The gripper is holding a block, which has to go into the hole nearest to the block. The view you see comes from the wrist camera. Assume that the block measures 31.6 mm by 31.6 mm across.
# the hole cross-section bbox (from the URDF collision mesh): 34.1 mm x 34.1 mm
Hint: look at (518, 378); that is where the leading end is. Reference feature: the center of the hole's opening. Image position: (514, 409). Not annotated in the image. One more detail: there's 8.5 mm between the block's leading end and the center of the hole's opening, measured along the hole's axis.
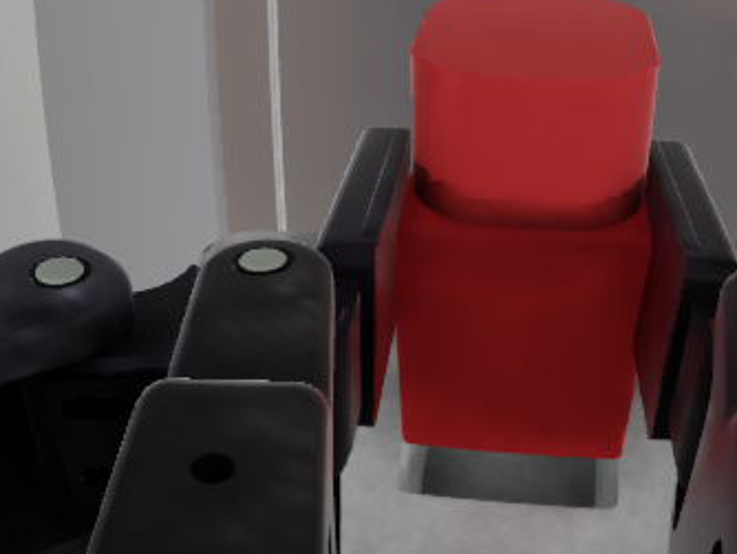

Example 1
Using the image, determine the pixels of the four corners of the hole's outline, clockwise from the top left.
(425, 319), (618, 333), (617, 509), (394, 491)
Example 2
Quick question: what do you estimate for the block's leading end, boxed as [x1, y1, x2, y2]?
[400, 308, 622, 461]
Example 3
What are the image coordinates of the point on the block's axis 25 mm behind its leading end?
(526, 248)
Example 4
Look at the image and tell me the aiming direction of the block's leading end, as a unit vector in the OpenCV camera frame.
[0.00, 0.90, 0.44]
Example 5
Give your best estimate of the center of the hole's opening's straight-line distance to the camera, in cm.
14.2 cm
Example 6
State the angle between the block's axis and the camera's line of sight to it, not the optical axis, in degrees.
46
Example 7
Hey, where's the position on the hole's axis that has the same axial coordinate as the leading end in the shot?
(516, 381)
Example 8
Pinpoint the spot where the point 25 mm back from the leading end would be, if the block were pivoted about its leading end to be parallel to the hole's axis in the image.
(526, 276)
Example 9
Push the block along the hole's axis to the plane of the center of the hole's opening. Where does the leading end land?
(516, 406)
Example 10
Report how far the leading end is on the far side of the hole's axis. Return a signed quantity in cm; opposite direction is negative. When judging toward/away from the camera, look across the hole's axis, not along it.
0.0
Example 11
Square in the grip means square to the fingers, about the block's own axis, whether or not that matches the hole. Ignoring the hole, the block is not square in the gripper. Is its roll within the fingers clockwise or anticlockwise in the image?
Clockwise
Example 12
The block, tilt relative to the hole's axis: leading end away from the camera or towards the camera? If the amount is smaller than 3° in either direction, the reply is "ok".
towards
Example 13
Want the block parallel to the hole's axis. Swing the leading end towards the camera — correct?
no
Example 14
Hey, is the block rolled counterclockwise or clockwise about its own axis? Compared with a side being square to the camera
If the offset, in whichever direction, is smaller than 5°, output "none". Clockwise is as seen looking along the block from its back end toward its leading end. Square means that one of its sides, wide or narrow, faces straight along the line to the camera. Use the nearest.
none
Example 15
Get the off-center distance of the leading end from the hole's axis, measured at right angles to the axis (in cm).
0.1
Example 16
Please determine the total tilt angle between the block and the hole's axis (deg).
13
